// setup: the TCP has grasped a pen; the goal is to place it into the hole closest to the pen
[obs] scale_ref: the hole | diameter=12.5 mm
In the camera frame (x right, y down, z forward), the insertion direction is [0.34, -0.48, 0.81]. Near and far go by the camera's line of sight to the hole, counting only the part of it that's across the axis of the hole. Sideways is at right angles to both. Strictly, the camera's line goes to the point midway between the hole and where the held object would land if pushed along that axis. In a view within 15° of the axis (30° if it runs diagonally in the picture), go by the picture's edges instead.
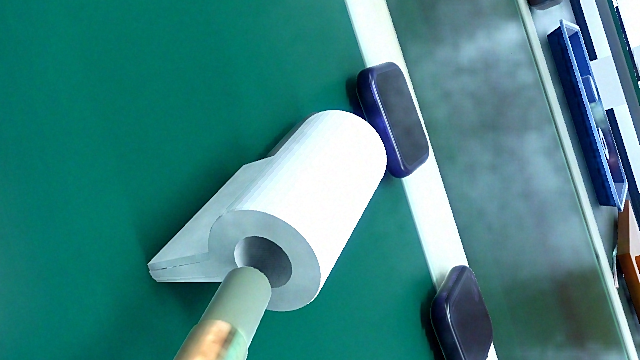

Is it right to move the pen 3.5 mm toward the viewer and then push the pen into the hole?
Not yet. Swing the pen's back end 5° to the left and 9° away from the viewer, pivoting on its leading end. Then make that move, and guide it straight in.
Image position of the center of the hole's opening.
x=262, y=262
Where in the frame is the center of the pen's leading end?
x=249, y=284
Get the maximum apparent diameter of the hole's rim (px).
63
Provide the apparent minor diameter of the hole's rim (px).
45
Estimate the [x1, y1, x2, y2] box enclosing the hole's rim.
[234, 235, 292, 288]
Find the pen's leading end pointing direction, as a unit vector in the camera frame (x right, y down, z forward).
[0.19, -0.42, 0.89]
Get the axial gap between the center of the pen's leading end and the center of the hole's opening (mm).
3.5
